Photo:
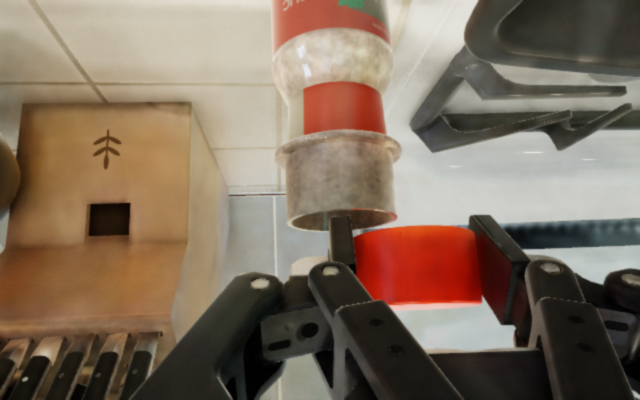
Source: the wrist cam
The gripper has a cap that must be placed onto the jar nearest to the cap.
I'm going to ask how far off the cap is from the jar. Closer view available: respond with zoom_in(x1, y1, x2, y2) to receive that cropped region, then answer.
zoom_in(260, 20, 640, 400)
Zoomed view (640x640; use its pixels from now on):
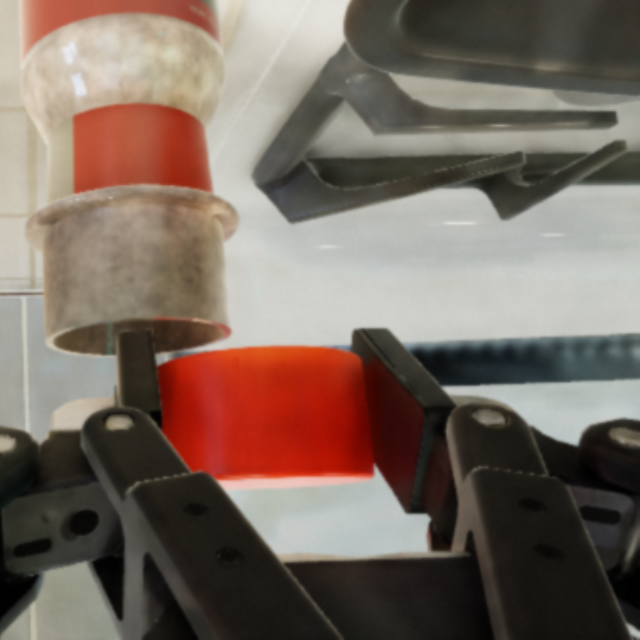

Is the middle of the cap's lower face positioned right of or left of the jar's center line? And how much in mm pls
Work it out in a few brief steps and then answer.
Leading end at [253, 367], jar at [138, 339]
Gap along the axis ≈ 6.1 mm
Pushed straight on, it lands at [251, 338]
Its miss has a component of 112.6 px right
Scale that way ≈ 4.89 px/mm
Offset = 112.6 / 4.89 = 23.0 mm
Answer: 23.0 mm right

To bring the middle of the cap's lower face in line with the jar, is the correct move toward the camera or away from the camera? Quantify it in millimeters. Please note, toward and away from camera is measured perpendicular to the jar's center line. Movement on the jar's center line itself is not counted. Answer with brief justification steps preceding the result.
Leading end at [253, 367], jar at [138, 339]
Gap along the axis ≈ 6.1 mm
Pushed straight on, it lands at [251, 338]
Its miss has a component of 7.7 px away from the camera
Scale that way ≈ 0.96 px/mm
Offset = 7.7 / 0.96 = 8.0 mm
Answer: 8.0 mm toward

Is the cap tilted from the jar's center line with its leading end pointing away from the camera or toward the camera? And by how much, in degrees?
2° away

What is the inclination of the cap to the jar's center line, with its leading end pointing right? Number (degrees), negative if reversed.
1
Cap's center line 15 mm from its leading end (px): [259, 441]
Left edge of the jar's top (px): [46, 345]
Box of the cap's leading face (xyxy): [151, 344, 361, 386]
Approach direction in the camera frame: [-0.05, -0.97, 0.25]
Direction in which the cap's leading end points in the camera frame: [-0.03, -0.96, 0.27]
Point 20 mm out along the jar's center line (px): [144, 438]
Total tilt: 2°
